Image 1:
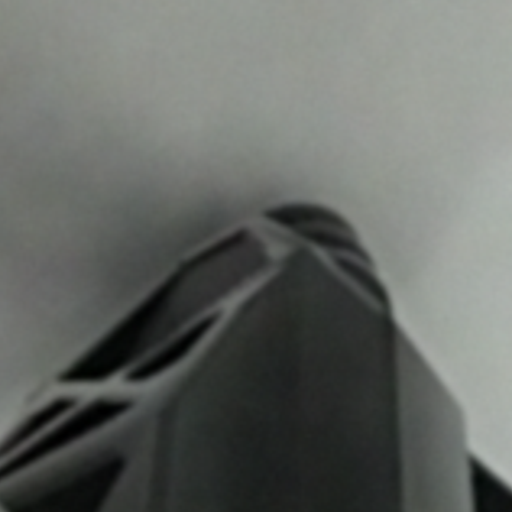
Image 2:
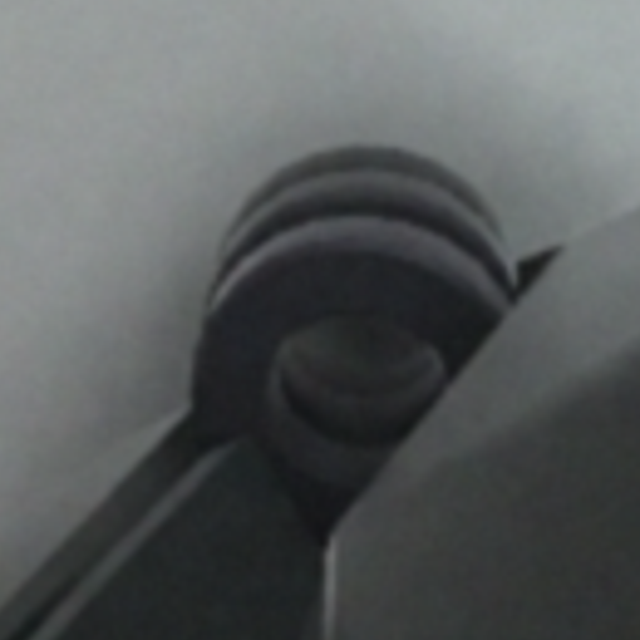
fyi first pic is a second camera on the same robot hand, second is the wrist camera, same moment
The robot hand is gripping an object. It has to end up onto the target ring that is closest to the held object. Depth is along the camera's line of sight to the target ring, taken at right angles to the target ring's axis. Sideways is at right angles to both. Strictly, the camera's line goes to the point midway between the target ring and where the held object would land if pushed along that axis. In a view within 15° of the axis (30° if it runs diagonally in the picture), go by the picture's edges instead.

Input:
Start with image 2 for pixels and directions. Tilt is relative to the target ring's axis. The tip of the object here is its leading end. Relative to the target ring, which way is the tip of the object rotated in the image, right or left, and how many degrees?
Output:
Right, 4 degrees
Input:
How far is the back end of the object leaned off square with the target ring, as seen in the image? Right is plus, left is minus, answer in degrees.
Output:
-4°
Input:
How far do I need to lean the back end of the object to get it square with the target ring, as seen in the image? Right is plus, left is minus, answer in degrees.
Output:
4°
